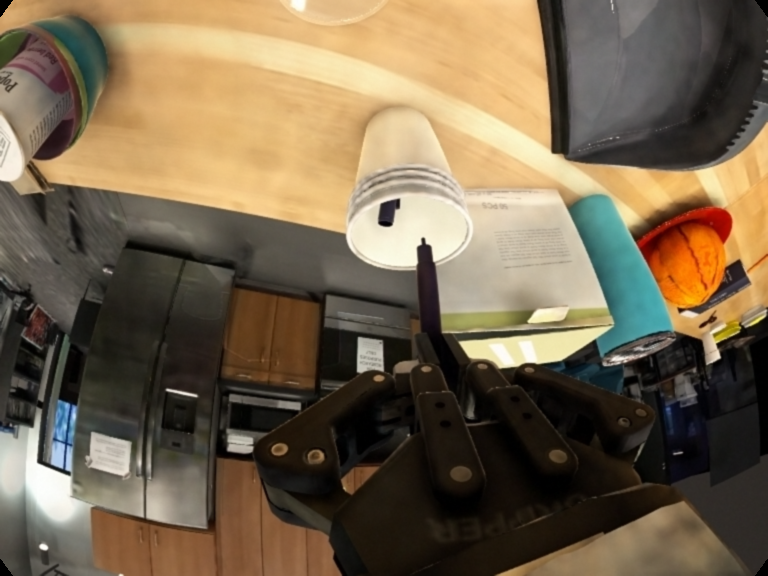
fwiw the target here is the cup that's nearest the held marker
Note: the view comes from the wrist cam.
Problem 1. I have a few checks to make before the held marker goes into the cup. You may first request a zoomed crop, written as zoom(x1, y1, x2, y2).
zoom(290, 120, 540, 370)
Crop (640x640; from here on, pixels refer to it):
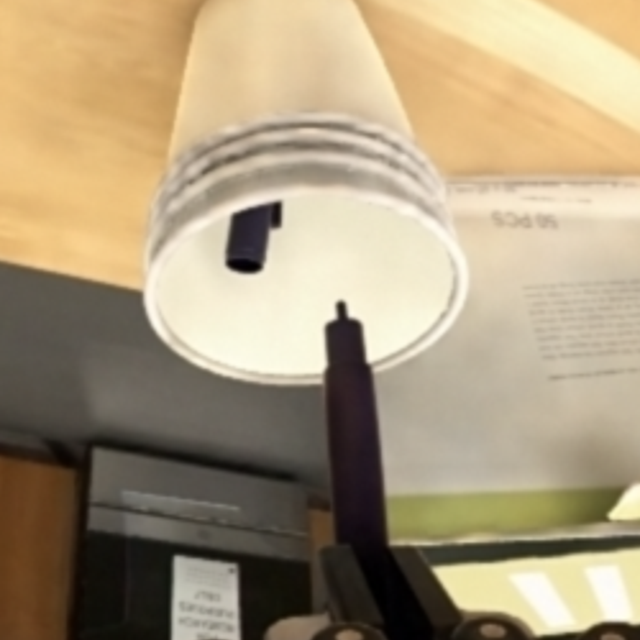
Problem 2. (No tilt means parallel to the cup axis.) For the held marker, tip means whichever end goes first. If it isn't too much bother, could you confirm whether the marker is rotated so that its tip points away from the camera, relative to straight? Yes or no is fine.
No
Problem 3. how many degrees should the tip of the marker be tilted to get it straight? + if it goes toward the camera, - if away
-4°
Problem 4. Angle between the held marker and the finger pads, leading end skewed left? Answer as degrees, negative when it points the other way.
0
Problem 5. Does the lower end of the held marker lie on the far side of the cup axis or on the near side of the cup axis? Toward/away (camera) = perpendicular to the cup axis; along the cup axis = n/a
near side
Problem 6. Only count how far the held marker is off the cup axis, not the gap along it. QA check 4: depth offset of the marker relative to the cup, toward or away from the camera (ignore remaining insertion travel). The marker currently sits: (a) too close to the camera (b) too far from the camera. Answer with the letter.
a
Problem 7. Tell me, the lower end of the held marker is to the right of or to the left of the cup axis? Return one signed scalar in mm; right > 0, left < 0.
8
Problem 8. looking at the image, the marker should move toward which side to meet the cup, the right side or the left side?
the left side
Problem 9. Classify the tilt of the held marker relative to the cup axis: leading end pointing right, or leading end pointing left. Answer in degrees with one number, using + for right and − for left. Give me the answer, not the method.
1
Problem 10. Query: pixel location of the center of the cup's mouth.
[307, 303]
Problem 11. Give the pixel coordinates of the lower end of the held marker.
[340, 300]
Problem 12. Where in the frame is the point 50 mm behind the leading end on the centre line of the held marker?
[358, 502]
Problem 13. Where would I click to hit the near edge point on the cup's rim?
[292, 198]
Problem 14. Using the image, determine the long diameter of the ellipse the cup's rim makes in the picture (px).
300 px
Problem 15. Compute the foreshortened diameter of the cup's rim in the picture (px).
182 px
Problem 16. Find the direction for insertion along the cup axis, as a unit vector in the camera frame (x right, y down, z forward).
[-0.03, -0.88, 0.47]
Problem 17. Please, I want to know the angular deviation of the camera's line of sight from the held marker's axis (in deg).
57°
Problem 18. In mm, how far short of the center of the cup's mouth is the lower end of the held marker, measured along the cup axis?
3 mm
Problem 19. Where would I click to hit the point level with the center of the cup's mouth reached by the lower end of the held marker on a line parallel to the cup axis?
[339, 289]
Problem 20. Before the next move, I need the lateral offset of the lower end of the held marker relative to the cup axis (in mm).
9 mm
